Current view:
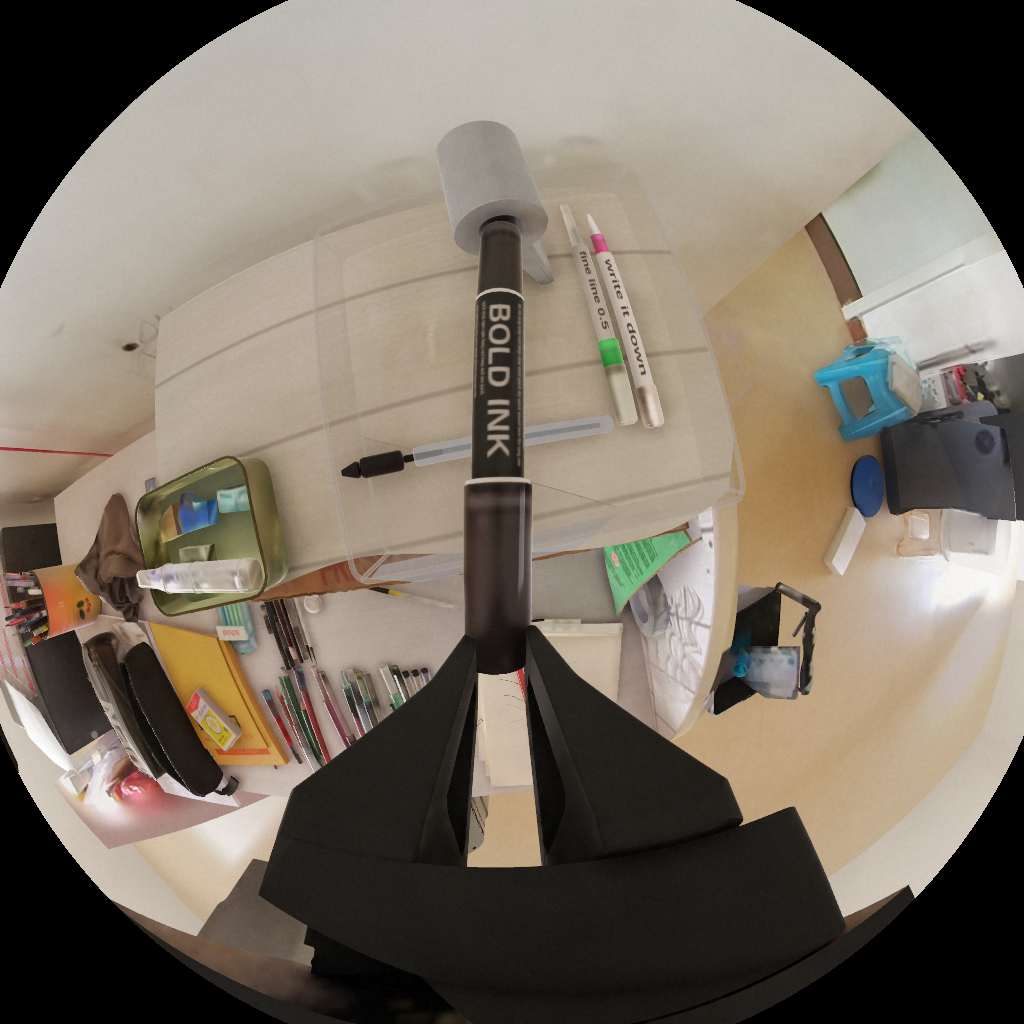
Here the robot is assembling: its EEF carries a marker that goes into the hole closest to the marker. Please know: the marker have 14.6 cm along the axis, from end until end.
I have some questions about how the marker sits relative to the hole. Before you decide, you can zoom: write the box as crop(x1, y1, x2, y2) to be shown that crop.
crop(400, 100, 650, 350)
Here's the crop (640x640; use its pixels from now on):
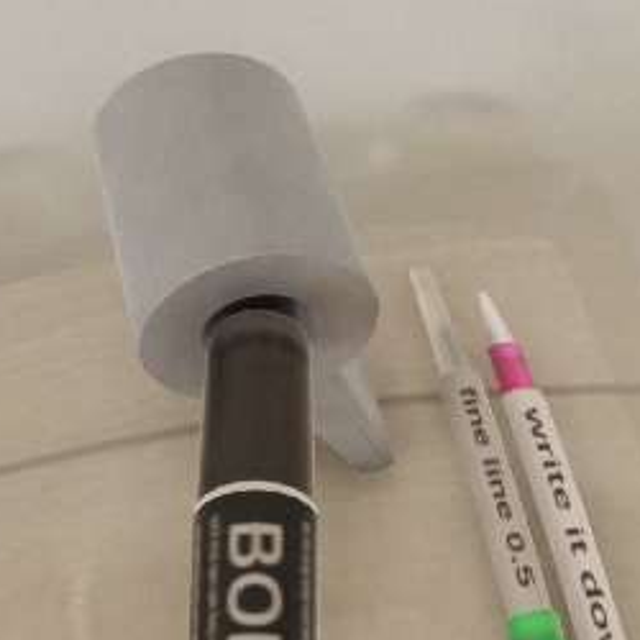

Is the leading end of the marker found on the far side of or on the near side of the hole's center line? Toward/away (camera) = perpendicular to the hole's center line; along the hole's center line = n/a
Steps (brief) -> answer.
Leading end at [261, 333], hole at [260, 333]
Gap along the axis ≈ 4.6 mm
Pushed straight in, it lands at [254, 311]
Its miss has a component of 23.0 px to the near side
Scale that way ≈ 4.06 px/mm
Offset = 23.0 / 4.06 = 5.7 mm
Answer: near side

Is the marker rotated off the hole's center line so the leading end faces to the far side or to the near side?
far side

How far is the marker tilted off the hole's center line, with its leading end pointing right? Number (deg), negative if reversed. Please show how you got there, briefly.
Leading end at [261, 333]
30 mm back along its center line: [258, 499]
If it were straight, that would be at [308, 502]
The difference has a component of 46.8 px left
At about 7.85 px/mm, that's 46.8 / 7.85 = 6.0 mm
Its tail end leans asin(6.0 / 30) = 12° that way, so its leading end points right
Answer: 12
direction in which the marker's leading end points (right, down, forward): [0.00, -1.00, 0.02]
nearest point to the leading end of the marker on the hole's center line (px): [266, 355]
